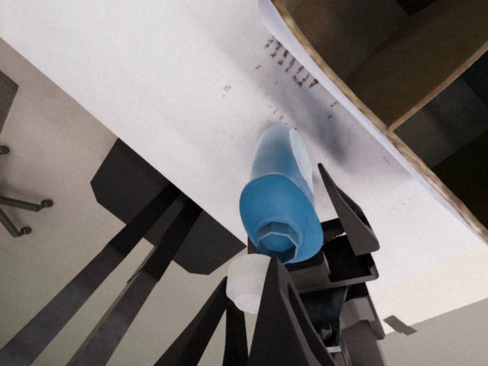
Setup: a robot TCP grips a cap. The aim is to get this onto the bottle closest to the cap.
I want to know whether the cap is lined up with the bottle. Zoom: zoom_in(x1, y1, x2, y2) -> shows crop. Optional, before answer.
zoom_in(170, 190, 320, 340)
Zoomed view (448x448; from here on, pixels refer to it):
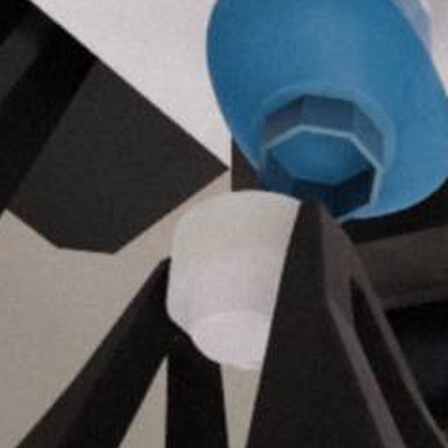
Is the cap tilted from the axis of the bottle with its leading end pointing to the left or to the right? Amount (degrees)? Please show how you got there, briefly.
Leading end at (251, 242)
20 mm back along its center line: (254, 339)
If it were straight, that would be at (236, 328)
The difference has a component of 19.3 px to the right
At about 5.64 px/mm, that's 19.3 / 5.64 = 3.4 mm
Its rear end leans asin(3.4 / 20) = 10° that way, so its leading end points to the left
Final answer: 10° left
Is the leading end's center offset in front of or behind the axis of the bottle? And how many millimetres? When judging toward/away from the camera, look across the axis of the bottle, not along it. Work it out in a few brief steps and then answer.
Leading end at (251, 242), bottle at (317, 176)
Gap along the axis ≈ 8.6 mm
Pushed straight on, it lands at (257, 211)
Its miss has a component of 44.2 px away from the viewer
Scale that way ≈ 3.65 px/mm
Offset = 44.2 / 3.65 = 12.1 mm
Final answer: 12.1 mm behind
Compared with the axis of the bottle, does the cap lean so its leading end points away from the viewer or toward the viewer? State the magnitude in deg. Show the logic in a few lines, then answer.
Leading end at (251, 242)
20 mm back along its center line: (254, 339)
If it were straight, that would be at (236, 328)
The difference has a component of 9.6 px away from the viewer
At about 3.74 px/mm, that's 9.6 / 3.74 = 2.6 mm
Its rear end leans asin(2.6 / 20) = 7° that way, so its leading end points toward the viewer
Final answer: 7° toward
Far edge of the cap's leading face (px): (245, 287)
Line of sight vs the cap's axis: 55°
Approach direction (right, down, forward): [0.18, -0.44, 0.88]
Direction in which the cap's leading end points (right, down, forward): [0.01, -0.56, 0.83]
